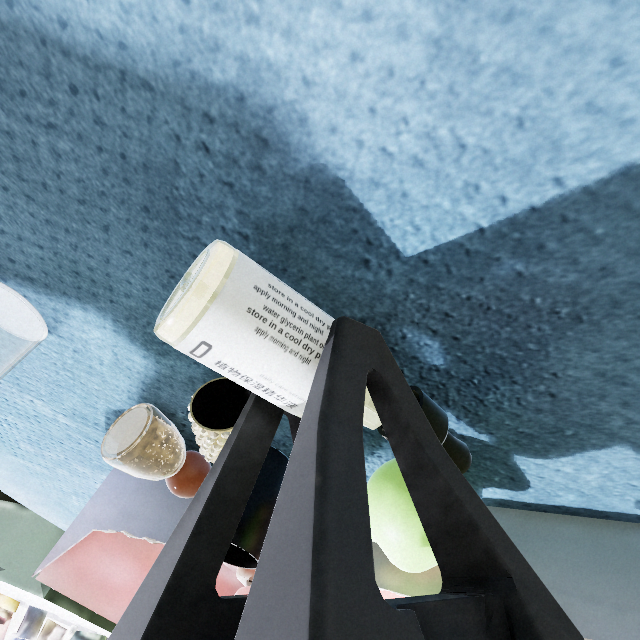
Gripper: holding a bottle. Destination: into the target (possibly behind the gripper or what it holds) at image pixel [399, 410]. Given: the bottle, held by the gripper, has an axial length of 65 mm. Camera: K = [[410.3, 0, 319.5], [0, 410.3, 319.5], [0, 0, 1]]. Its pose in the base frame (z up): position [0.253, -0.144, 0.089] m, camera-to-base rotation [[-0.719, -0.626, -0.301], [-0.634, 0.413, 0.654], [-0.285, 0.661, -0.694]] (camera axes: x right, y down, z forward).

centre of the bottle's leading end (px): (378, 407)
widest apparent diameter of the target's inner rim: 51 px
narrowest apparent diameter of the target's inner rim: 29 px
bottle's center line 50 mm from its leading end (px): (236, 317)
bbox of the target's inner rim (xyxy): [379, 389, 419, 432]
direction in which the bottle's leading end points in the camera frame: [0.75, 0.53, 0.39]
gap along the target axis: 6.3 mm
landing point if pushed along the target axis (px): (392, 419)
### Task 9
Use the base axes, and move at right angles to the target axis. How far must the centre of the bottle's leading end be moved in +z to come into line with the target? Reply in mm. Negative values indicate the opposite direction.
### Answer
-2.7
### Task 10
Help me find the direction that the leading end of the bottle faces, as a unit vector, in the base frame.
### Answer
[-0.99, 0.00, -0.14]
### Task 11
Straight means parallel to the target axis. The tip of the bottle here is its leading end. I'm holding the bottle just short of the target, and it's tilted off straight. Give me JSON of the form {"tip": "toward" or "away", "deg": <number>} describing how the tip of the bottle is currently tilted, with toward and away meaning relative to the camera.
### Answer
{"tip": "away", "deg": 6}
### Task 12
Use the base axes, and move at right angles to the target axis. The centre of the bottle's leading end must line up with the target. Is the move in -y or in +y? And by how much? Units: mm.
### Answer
-y, 2.1 mm
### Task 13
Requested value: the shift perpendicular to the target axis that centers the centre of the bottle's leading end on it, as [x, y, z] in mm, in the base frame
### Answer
[0.0, -2.1, -2.7]
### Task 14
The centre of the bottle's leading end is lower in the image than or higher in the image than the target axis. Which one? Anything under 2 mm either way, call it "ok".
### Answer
lower
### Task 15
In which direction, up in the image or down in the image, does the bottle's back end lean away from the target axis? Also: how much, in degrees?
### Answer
down, 6 deg
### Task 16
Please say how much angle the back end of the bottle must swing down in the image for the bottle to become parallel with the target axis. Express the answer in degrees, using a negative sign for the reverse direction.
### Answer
-6
